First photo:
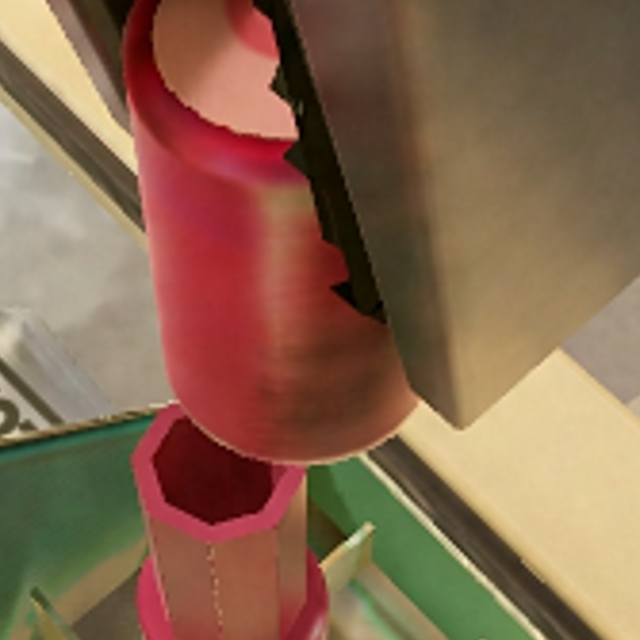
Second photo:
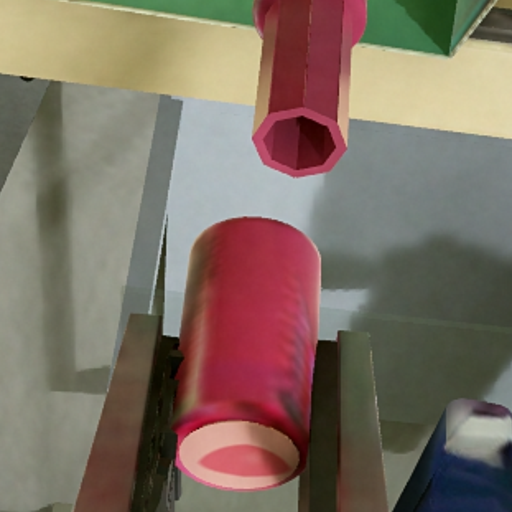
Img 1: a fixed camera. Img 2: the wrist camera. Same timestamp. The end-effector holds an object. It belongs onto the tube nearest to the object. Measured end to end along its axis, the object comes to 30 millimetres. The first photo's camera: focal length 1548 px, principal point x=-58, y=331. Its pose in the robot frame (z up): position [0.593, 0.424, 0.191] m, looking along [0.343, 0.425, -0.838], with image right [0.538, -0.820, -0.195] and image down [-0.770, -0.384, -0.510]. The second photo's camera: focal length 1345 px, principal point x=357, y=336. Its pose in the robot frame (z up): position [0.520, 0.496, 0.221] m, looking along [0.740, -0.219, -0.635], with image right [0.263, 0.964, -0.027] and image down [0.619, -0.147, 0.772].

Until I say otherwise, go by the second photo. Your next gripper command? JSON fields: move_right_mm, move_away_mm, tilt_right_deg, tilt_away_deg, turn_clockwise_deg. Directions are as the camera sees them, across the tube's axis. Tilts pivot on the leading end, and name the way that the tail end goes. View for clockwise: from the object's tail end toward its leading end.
{"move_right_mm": 4.4, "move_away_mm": -4.0, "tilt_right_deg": -1, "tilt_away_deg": -1, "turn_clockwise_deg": 0}
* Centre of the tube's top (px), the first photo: x=217, y=463
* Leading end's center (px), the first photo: x=297, y=350
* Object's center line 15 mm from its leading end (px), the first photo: x=297, y=212
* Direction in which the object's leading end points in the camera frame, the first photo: [0.19, 0.53, 0.83]
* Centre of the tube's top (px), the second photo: x=299, y=143
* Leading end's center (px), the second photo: x=255, y=259
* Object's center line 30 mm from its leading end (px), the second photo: x=239, y=455
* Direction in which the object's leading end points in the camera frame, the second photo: [0.02, -0.78, 0.62]
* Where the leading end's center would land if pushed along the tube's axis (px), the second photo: x=265, y=161
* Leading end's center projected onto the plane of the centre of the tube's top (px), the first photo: x=298, y=473
